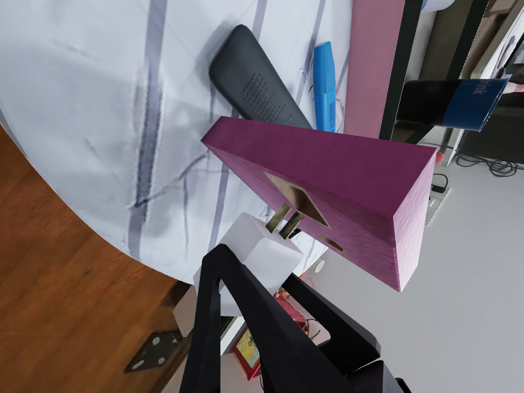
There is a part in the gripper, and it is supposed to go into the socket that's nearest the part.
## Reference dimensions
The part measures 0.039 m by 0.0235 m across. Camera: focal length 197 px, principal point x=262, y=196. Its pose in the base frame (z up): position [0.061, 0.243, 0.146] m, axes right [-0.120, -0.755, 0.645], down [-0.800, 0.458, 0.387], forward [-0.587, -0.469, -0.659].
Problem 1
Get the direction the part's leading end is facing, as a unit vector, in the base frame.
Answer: [0.61, -0.78, 0.14]

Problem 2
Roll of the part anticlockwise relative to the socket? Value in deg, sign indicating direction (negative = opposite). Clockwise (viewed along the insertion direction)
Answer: 5

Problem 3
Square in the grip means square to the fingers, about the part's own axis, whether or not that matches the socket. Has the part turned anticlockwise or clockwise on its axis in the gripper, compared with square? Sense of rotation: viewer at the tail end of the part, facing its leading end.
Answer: anticlockwise

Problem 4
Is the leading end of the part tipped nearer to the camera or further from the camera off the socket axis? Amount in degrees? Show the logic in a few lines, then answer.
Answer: If it were straight, the part would be seen about 81° from end-on
It's seen about 92° from end-on
Its tail end leans 92 - 81 = 11° further from the camera, so its leading end points nearer to the camera
Answer: nearer, 11°

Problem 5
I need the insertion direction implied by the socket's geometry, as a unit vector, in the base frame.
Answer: [0.49, -0.87, 0.00]

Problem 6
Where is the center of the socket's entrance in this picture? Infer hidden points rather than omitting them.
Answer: x=299, y=202

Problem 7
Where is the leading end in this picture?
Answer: x=294, y=209

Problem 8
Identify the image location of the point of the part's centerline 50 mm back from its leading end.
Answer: x=239, y=278

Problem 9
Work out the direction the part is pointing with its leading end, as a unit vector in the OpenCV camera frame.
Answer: [0.61, -0.79, -0.09]

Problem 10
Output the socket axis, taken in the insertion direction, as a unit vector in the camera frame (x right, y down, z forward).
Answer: [0.60, -0.79, 0.12]

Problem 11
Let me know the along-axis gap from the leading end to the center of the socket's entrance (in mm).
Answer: 4.5 mm

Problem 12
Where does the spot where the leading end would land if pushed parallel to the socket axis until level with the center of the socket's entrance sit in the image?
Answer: x=299, y=203

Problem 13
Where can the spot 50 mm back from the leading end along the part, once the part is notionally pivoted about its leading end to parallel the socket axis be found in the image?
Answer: x=237, y=287
